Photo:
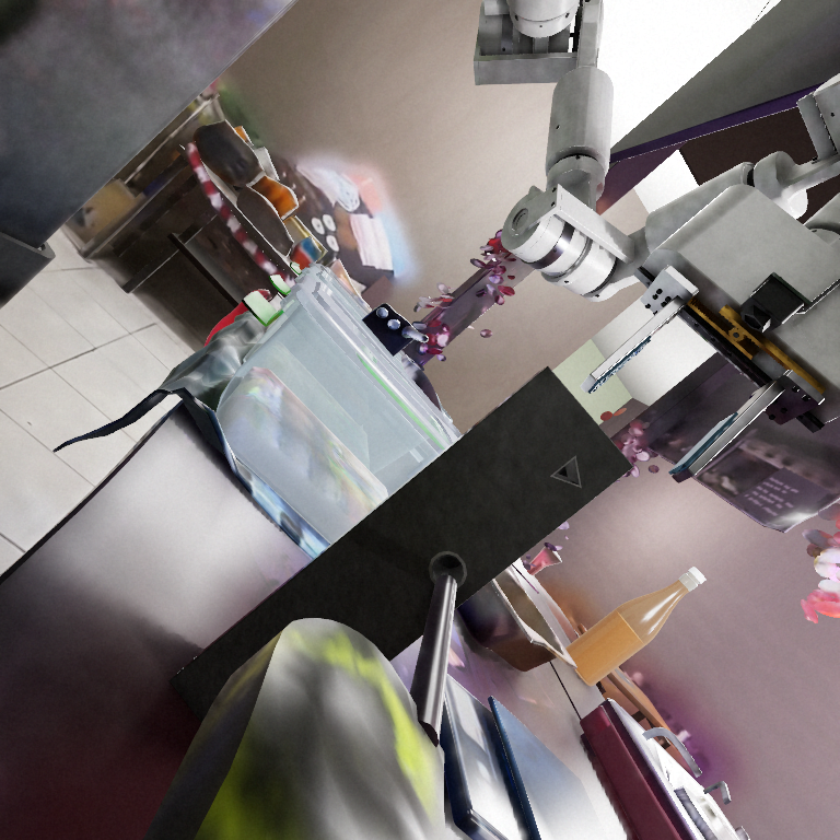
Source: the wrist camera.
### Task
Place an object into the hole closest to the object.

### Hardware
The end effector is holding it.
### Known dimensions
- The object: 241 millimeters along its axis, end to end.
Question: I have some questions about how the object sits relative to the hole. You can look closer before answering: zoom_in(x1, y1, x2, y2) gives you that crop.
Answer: zoom_in(400, 540, 510, 650)
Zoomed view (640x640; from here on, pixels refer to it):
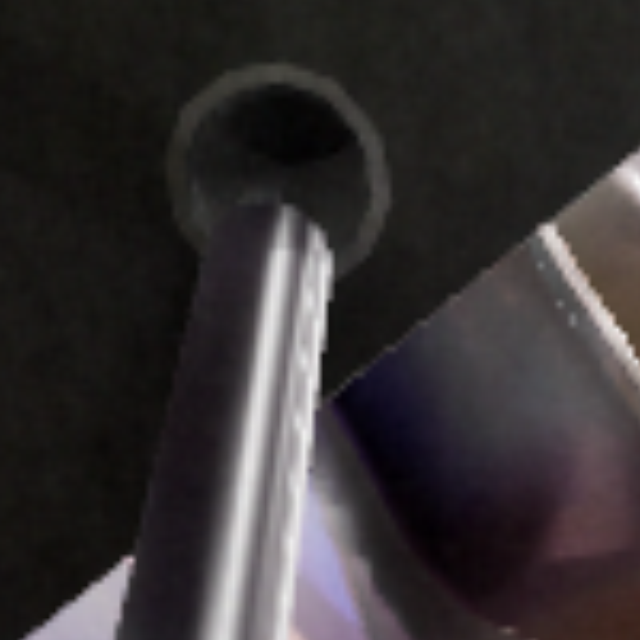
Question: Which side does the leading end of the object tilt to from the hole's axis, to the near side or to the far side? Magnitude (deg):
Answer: Near side, 2.7 degrees
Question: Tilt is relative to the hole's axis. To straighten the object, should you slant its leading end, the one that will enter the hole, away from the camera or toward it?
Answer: away
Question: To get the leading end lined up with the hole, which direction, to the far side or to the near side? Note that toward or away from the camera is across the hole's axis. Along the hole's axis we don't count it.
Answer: Near side
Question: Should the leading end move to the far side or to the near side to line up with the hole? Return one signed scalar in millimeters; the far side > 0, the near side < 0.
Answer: -4.9
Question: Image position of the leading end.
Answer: (266,261)
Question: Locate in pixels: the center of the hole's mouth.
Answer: (277,179)
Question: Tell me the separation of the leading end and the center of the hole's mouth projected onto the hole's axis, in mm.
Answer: 1.1 mm
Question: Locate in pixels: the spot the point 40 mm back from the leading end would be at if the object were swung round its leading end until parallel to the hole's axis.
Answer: (229,511)
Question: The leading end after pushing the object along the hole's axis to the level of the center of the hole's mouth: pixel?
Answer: (267,255)
